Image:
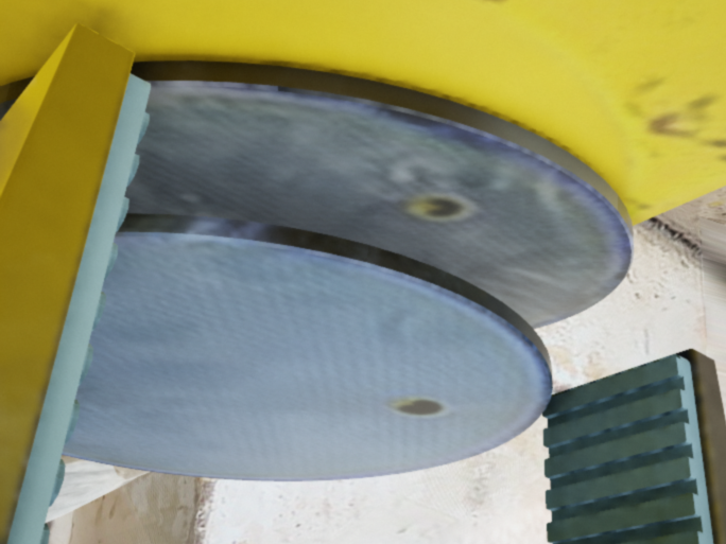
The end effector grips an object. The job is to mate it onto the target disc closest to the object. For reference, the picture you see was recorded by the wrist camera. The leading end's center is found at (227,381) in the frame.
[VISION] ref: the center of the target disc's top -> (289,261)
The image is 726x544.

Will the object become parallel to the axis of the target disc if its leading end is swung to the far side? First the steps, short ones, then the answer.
Leading end at (227,381)
10 mm back along its center line: (219,453)
If it were straight, that would be at (218,455)
The difference has a component of 1.4 px to the near side
At about 0.93 px/mm, that's 1.4 / 0.93 = 1.5 mm
Its rear end leans asin(1.5 / 10) = 9° that way, so its leading end points to the far side
=> no
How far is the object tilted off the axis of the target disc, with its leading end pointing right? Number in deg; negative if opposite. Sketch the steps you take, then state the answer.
Leading end at (227,381)
10 mm back along its center line: (219,453)
If it were straight, that would be at (218,455)
The difference has a component of 1.0 px right
At about 7.69 px/mm, that's 1.0 / 7.69 = 0.1 mm
Its rear end leans asin(0.1 / 10) = 1° that way, so its leading end points left
=> -1
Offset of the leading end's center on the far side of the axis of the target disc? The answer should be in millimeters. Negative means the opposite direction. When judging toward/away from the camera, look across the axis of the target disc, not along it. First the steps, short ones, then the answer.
Leading end at (227,381), target disc at (289,261)
Gap along the axis ≈ 14.5 mm
Pushed straight on, it lands at (241,281)
Its miss has a component of 26.0 px to the far side
Scale that way ≈ 2.3 px/mm
Offset = 26.0 / 2.3 = 11.3 mm
=> 11.3
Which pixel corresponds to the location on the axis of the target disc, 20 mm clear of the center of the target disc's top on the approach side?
(272,412)
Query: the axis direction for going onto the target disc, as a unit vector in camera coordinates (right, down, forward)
[0.06, -0.94, 0.34]
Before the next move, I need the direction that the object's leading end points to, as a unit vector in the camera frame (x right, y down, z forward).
[0.02, -0.88, 0.48]
